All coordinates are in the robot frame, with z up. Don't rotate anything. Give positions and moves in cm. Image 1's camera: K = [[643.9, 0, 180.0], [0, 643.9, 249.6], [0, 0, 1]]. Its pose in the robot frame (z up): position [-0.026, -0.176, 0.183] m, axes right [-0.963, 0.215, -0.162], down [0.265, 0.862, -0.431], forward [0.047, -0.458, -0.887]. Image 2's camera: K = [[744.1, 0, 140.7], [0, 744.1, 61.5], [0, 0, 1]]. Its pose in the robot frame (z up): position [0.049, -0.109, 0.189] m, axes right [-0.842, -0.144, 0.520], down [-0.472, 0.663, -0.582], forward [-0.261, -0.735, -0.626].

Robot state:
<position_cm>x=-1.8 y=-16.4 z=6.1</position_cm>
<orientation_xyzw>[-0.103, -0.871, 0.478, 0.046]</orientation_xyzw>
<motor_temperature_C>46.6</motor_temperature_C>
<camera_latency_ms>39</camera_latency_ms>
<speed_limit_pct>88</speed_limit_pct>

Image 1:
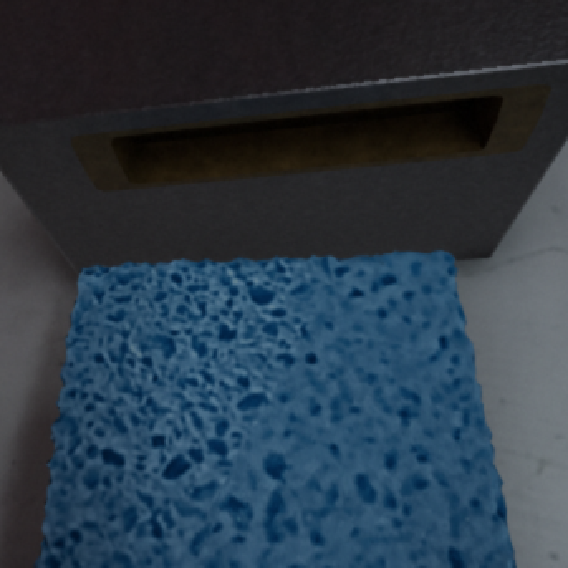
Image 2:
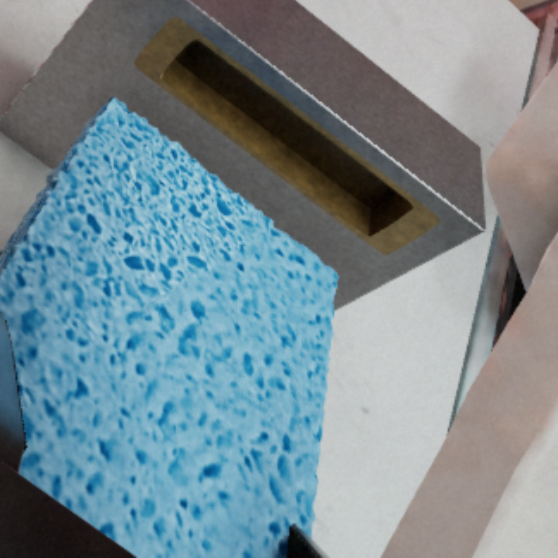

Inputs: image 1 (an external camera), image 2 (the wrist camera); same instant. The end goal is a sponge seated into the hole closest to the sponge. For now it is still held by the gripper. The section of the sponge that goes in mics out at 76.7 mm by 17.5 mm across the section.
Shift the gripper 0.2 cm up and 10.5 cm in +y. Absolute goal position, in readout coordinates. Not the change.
x=-1.8 y=-5.9 z=6.3
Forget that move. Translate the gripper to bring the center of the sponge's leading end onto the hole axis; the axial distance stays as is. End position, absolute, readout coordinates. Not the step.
x=-2.8 y=-16.2 z=7.3
